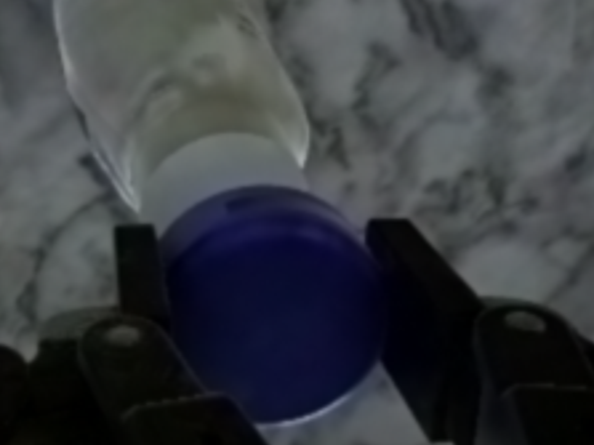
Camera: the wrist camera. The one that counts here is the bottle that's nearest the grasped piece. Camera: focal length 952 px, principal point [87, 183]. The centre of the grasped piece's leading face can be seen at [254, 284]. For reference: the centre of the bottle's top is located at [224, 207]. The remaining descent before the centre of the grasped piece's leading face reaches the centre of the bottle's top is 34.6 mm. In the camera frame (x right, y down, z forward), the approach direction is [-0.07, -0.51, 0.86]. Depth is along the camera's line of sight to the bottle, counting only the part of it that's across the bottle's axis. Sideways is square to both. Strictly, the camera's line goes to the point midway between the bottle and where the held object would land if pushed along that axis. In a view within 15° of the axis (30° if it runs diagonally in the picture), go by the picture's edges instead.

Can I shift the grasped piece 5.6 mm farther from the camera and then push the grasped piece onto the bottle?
Not yet. Swing the grasped piece's rear end 10° farther from the camera, pivoting on its leading end. Then make that move, and slide it straight on.
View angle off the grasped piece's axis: 29°
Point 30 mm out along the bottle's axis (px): [255, 292]
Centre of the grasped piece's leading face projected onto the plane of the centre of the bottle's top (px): [217, 186]
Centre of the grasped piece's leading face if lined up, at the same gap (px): [261, 307]
